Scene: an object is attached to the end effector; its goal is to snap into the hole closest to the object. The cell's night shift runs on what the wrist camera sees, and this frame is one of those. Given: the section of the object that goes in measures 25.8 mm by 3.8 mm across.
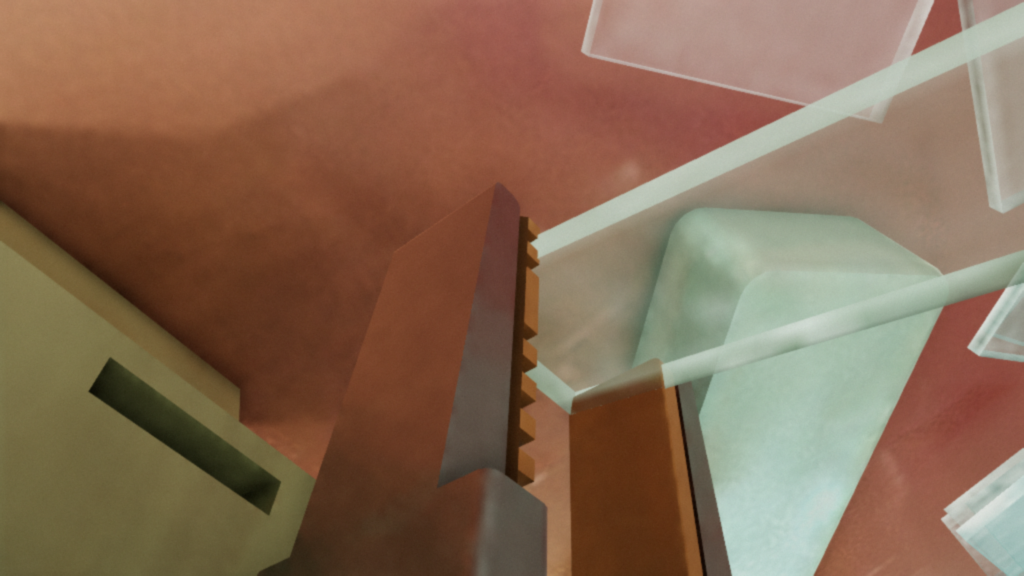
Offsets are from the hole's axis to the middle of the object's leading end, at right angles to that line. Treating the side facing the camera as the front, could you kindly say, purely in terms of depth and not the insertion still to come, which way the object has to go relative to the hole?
Toward the front

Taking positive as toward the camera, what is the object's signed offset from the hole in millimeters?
-21.7 mm

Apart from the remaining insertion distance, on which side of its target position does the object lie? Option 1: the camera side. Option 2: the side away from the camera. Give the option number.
2

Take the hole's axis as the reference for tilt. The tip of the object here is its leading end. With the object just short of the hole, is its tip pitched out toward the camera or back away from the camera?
Back away from the camera

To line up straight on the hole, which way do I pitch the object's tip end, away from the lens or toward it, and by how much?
Toward the lens, 9.8°

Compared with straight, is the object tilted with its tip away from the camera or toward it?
It's tilted with its tip away from the camera.

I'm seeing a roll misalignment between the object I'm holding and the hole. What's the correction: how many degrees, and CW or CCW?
2.1° CW

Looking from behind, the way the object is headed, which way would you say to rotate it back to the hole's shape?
Clockwise.

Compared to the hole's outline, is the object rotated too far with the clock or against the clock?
against
